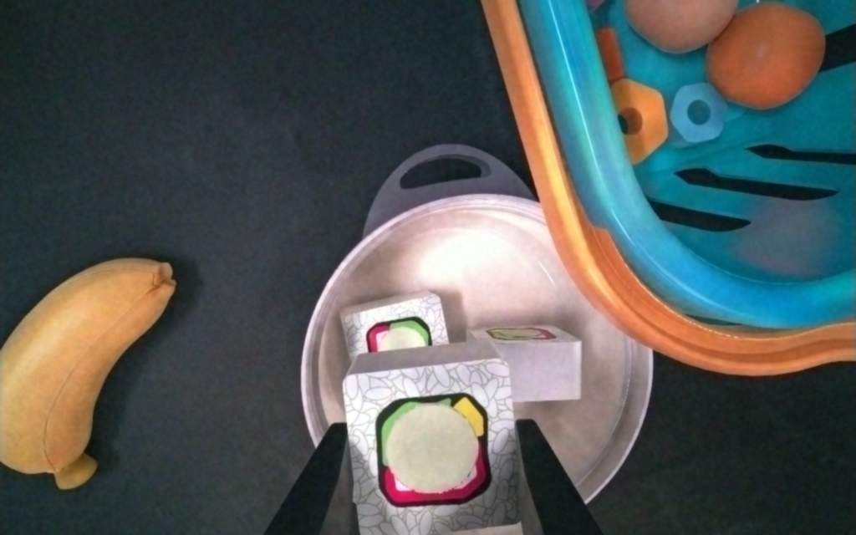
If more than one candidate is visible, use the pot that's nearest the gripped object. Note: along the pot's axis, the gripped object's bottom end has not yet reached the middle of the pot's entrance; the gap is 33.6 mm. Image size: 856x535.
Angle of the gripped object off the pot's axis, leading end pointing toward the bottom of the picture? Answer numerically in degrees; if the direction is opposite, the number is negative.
1
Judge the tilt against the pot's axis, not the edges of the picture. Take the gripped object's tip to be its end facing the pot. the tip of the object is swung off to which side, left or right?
right
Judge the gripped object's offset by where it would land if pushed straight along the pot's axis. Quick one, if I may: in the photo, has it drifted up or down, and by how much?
Down, 1.0 mm
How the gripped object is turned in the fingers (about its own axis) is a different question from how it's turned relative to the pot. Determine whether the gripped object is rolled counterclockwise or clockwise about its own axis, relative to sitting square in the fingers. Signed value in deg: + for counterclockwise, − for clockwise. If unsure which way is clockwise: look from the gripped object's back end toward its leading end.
4
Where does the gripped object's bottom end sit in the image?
(431, 417)
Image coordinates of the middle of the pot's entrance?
(484, 375)
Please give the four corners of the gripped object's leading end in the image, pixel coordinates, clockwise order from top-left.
(352, 353), (494, 338), (508, 480), (369, 496)
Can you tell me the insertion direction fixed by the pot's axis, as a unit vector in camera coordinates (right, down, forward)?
[-0.13, -0.08, 0.99]
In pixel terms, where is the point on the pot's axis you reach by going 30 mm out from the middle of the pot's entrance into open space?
(510, 405)
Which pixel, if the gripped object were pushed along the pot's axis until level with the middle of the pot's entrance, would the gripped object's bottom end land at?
(416, 380)
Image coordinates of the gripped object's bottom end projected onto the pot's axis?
(514, 409)
